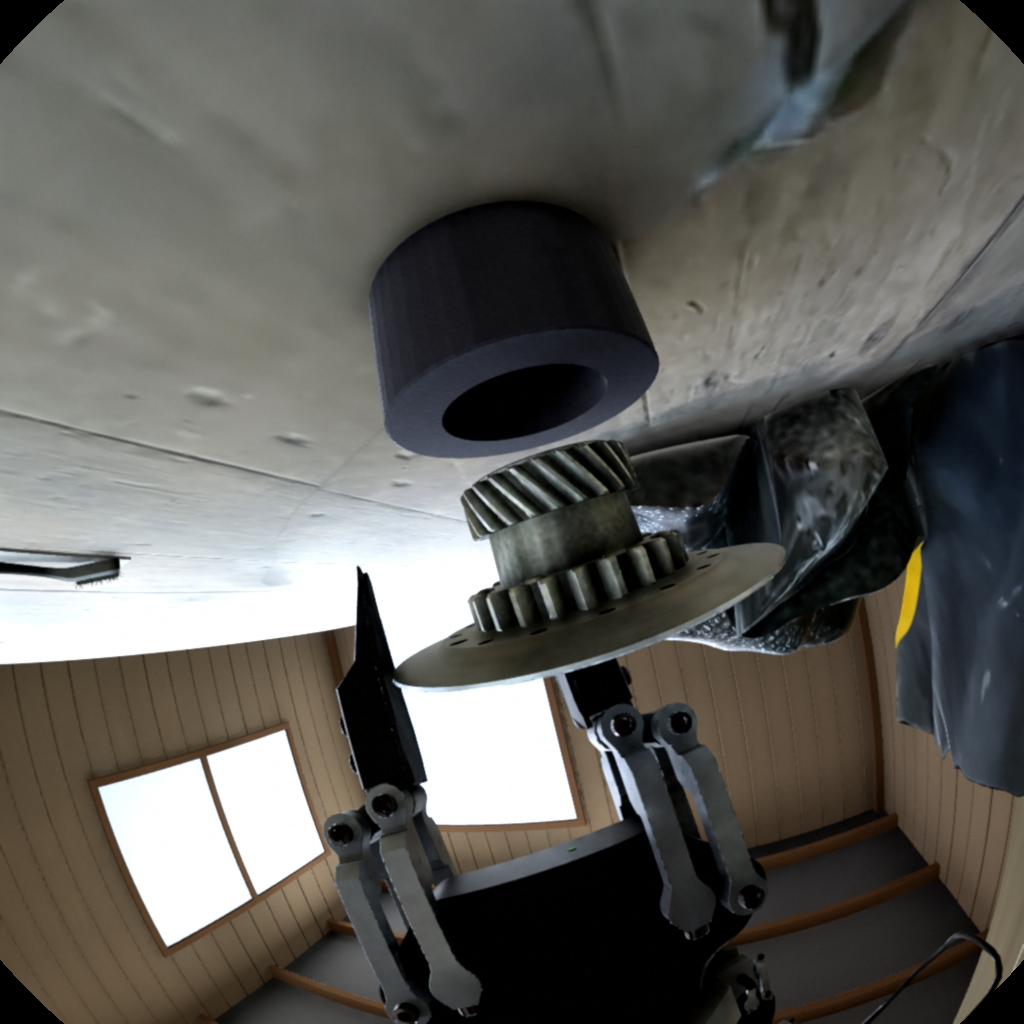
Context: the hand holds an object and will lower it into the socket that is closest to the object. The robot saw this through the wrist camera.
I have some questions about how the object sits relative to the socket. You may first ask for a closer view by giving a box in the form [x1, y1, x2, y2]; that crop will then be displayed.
[280, 230, 720, 670]
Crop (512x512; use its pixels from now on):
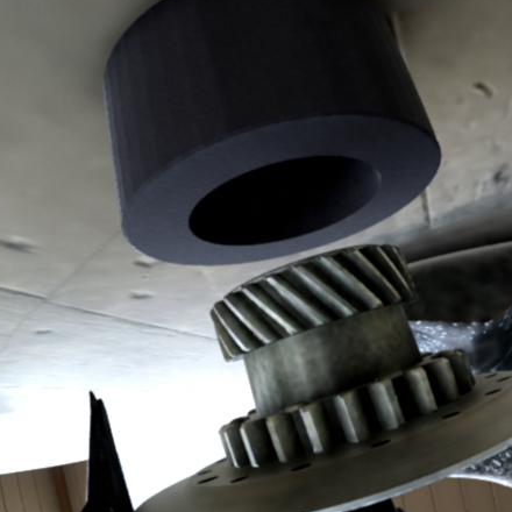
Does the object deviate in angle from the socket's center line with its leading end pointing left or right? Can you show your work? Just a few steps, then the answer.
Leading end at (303, 275)
30 mm back along its center line: (343, 396)
If it were straight, that would be at (334, 399)
The difference has a component of 9.0 px right
At about 4.34 px/mm, that's 9.0 / 4.34 = 2.1 mm
Its rear end leans asin(2.1 / 30) = 4° that way, so its leading end points left
=> Left
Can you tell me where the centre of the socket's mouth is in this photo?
(285, 206)
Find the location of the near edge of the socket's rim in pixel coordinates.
(274, 163)
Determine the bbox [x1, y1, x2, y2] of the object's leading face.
[209, 238, 395, 308]
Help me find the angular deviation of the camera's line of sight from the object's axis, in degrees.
80°
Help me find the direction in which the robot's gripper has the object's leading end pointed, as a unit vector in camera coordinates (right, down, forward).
[-0.31, -0.95, 0.10]
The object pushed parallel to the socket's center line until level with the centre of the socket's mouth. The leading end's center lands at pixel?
(285, 207)
